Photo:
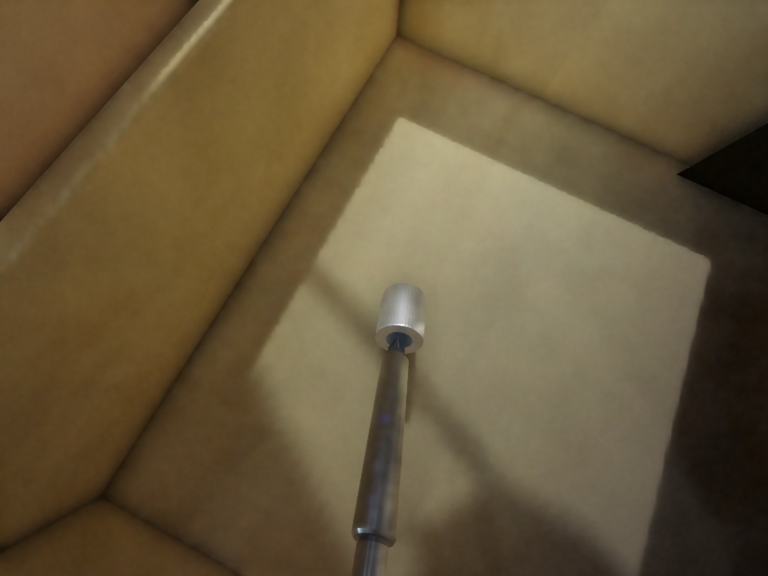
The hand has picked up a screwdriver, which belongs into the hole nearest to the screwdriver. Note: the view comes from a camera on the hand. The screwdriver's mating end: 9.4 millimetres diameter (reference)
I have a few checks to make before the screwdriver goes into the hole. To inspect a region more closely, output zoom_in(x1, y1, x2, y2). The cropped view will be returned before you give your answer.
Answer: zoom_in(330, 310, 460, 440)
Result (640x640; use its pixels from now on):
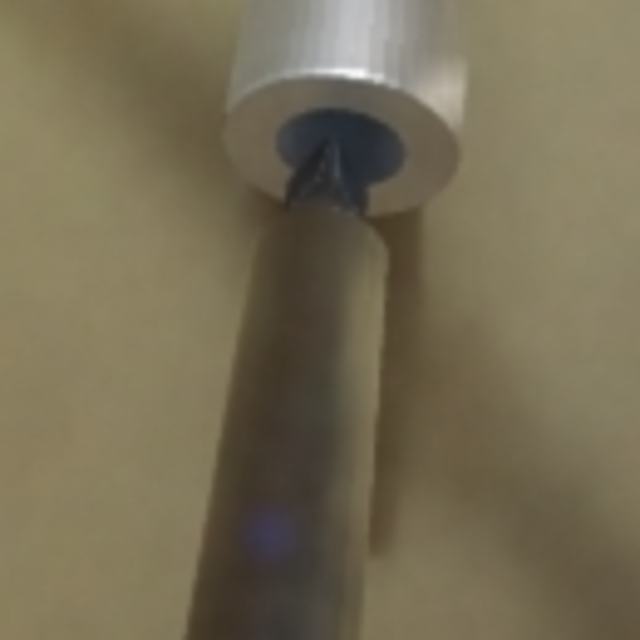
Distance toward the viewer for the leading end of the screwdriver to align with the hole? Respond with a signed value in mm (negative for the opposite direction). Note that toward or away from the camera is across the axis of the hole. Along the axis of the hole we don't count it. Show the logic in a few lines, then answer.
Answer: Leading end at [333, 138], hole at [340, 149]
Gap along the axis ≈ 0.2 mm
Pushed straight in, it lands at [333, 136]
Its miss has a component of 12.0 px toward the viewer
Scale that way ≈ 7.61 px/mm
Offset = 12.0 / 7.61 = 1.6 mm
Answer: -1.6
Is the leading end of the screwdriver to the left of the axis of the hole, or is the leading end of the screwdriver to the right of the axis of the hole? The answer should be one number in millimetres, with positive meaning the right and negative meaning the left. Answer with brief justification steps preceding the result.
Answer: Leading end at [333, 138], hole at [340, 149]
Gap along the axis ≈ 0.2 mm
Pushed straight in, it lands at [333, 136]
Its miss has a component of 7.8 px to the left
Scale that way ≈ 12.97 px/mm
Offset = 7.8 / 12.97 = 0.6 mm
Answer: -0.6
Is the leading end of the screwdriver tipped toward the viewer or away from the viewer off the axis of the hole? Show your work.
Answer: If it were straight, the screwdriver would be seen about 54° from end-on
It's seen about 44° from end-on
Its back end leans 54 - 44 = 10° toward the viewer, so its leading end points away from the viewer
Answer: away
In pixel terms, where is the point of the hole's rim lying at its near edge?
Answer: [345, 109]
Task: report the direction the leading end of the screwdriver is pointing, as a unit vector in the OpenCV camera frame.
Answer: [0.13, -0.55, 0.83]
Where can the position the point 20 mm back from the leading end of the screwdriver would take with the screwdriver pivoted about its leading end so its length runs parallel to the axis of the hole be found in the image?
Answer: [302, 385]
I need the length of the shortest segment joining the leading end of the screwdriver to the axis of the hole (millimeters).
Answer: 1.7 mm
